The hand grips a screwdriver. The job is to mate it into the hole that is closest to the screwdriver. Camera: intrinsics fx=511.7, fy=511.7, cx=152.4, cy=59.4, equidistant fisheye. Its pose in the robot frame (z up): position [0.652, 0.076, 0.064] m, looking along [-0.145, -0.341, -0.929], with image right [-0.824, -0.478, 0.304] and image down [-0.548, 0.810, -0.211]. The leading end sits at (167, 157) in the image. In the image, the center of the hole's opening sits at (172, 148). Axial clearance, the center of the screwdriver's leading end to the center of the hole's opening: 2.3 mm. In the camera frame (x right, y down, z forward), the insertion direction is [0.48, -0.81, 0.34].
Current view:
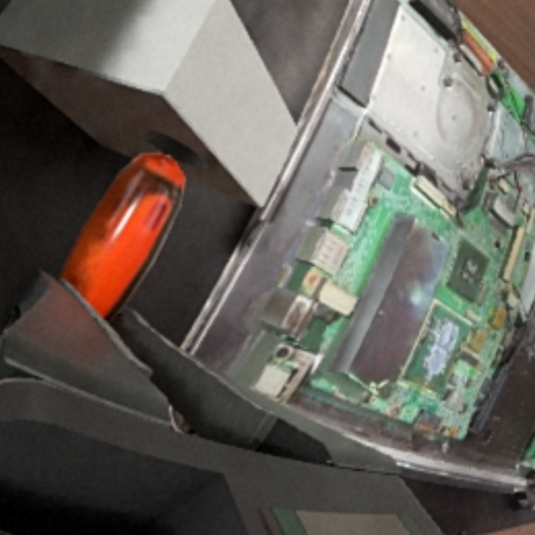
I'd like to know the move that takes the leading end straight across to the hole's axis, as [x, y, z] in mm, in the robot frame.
[0.5, 0.0, 2.1]

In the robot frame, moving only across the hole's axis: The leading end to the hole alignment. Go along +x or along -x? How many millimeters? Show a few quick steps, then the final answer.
Move right ≈ 0.1 mm, along [-0.96, 0.00, 0.28]
Move to the far side ≈ -2.1 mm, along [-0.28, 0.00, -0.96]
x: 0.1 × -0.96 + -2.1 × -0.28 = 0.5 mm
Answer: +x, 0.5 mm

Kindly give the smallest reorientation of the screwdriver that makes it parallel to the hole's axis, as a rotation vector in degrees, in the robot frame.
[0, 0, 0]

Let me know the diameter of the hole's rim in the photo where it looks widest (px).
79 px

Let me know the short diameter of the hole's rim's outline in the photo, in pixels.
17 px

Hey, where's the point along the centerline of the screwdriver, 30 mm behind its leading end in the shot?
(109, 261)

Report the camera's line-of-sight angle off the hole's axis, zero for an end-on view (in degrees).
78°

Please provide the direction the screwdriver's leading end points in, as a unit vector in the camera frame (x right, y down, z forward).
[0.48, -0.81, 0.33]

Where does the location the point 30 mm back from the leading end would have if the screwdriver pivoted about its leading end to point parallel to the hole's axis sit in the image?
(109, 260)

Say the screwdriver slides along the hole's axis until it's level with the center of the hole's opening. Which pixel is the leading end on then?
(171, 150)
